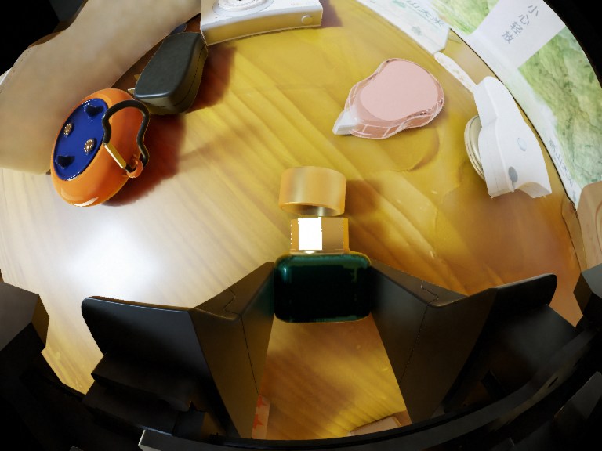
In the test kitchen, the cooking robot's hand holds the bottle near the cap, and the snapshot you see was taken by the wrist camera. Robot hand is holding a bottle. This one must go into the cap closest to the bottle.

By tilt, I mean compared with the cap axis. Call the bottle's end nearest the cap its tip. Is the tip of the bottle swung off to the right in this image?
No.

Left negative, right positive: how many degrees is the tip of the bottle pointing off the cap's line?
-6°

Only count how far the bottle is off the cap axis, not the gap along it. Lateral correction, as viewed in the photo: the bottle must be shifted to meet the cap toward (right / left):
Left

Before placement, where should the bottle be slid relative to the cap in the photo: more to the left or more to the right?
It should be slid more to the left.

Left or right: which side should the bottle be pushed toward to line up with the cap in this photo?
left

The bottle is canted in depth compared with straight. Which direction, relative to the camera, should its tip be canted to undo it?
Away from the camera

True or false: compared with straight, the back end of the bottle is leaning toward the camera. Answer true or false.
false
